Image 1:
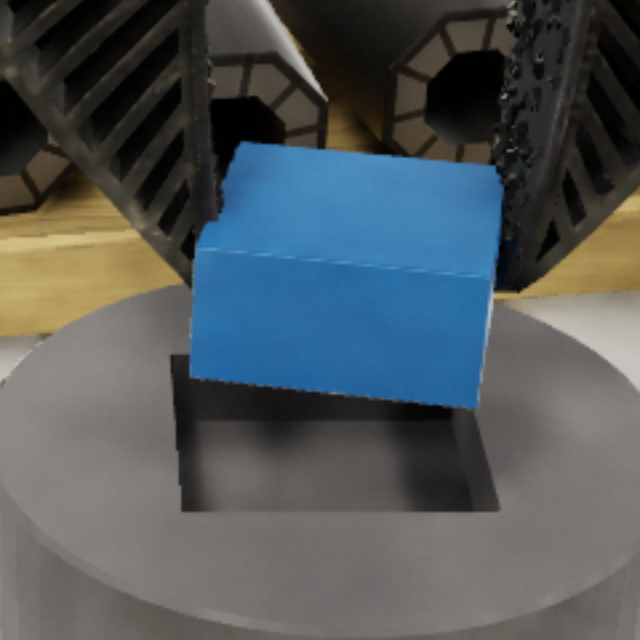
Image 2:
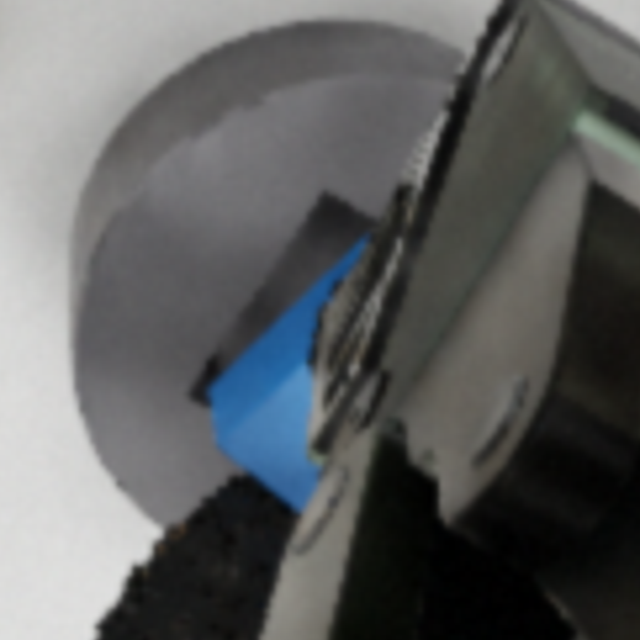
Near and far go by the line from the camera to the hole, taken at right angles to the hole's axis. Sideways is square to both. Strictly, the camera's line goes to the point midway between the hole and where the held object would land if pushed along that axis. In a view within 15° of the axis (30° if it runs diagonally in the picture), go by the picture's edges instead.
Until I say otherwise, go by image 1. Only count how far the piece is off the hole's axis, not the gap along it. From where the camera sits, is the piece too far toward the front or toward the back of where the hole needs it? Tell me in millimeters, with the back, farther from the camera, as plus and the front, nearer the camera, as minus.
+1.1 mm
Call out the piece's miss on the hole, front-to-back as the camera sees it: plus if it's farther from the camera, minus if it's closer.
+1.1 mm
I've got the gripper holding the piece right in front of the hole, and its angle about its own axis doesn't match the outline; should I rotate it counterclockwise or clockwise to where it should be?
Rotate it 12.3° counterclockwise.
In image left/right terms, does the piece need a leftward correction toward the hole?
Yes
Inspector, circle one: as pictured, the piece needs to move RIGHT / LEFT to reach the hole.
Left
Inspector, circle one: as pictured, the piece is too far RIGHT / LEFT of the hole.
Right
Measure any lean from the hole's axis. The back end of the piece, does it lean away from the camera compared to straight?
Yes
